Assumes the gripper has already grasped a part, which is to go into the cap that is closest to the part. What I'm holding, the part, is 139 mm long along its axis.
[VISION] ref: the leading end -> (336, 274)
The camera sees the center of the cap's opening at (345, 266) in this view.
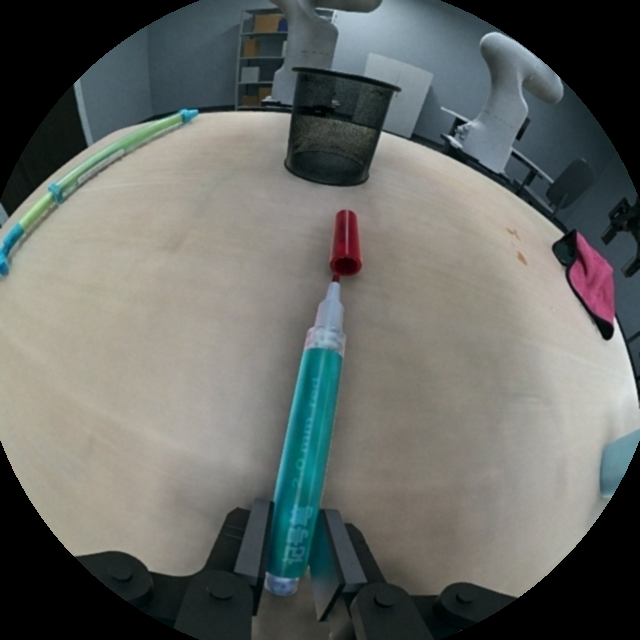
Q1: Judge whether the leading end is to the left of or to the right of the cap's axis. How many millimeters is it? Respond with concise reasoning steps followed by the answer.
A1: Leading end at (336, 274), cap at (345, 266)
Gap along the axis ≈ 6.8 mm
Pushed straight in, it lands at (337, 264)
Its miss has a component of 8.7 px to the left
Scale that way ≈ 1.95 px/mm
Offset = 8.7 / 1.95 = 4.5 mm
So: 4.5 mm left

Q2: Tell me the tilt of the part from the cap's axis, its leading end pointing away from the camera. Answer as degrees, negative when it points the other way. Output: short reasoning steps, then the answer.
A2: If it were straight, the part would be seen about 48° from end-on
It's seen about 47° from end-on
Its rear end leans 48 - 47 = 1° nearer to the camera, so its leading end points further from the camera
So: 1

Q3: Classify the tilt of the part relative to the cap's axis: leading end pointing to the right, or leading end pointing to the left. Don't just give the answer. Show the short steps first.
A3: Leading end at (336, 274)
50 mm back along its center line: (320, 371)
If it were straight, that would be at (331, 373)
The difference has a component of 10.5 px to the left
At about 2.6 px/mm, that's 10.5 / 2.6 = 4.0 mm
Its rear end leans asin(4.0 / 50) = 5° that way, so its leading end points to the right
So: right

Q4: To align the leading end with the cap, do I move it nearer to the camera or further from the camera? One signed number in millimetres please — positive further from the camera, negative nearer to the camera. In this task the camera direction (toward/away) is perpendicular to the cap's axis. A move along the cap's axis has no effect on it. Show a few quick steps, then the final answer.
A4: Leading end at (336, 274), cap at (345, 266)
Gap along the axis ≈ 6.8 mm
Pushed straight in, it lands at (337, 264)
Its miss has a component of 0.9 px nearer to the camera
Scale that way ≈ 1.34 px/mm
Offset = 0.9 / 1.34 = 0.7 mm
So: 0.7
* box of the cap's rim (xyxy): [333, 257, 357, 274]
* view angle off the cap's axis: 46°
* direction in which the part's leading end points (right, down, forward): [0.16, -0.84, 0.52]
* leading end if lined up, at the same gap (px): (345, 275)
